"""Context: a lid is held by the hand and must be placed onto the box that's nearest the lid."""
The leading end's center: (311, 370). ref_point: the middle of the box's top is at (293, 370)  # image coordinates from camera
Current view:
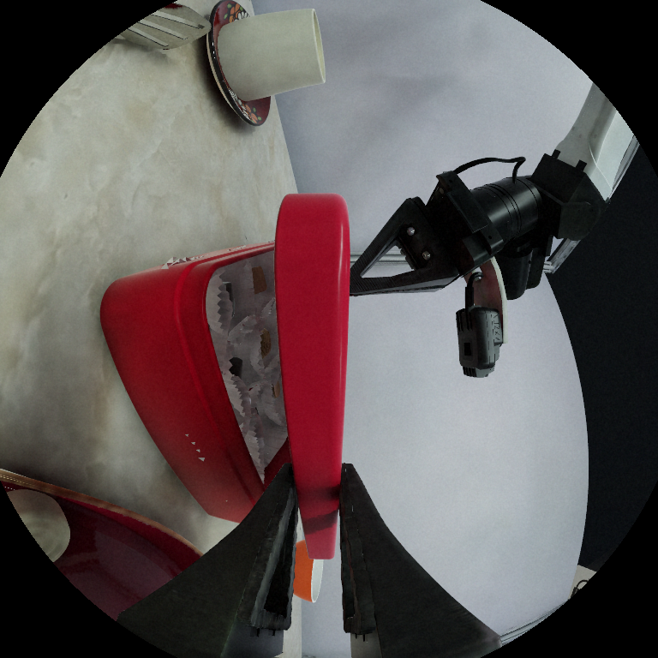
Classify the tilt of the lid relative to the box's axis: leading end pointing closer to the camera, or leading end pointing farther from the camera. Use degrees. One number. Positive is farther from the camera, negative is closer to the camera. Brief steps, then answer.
If it were straight, the lid would be seen about 80° from end-on
It's seen about 86° from end-on
Its back end leans 86 - 80 = 6° farther from the camera, so its leading end points closer to the camera
Final answer: -6
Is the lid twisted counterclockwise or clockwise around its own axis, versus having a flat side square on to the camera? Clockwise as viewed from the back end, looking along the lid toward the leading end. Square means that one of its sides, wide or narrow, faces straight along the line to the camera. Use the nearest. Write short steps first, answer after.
Across its leading end, its midline runs from (309, 218) to (315, 462)
Square to the camera, that would run from (314, 240) to (312, 500)
So it's rolled about 30° counterclockwise
Final answer: counterclockwise
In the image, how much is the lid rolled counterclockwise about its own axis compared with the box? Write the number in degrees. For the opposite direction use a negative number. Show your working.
Across its leading end, its midline runs from (309, 218) to (315, 462)
Matched to the box, that would run from (308, 217) to (315, 459)
So it's rolled about 2° clockwise
Final answer: -2
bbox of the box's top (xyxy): [192, 238, 319, 537]
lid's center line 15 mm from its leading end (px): (334, 370)
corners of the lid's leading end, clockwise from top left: (272, 177), (317, 226), (318, 399), (310, 565)
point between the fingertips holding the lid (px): (318, 475)
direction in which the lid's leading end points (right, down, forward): [-1.00, -0.01, 0.00]
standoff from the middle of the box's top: 17.3 mm
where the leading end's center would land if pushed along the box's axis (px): (285, 370)
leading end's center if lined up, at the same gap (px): (316, 370)
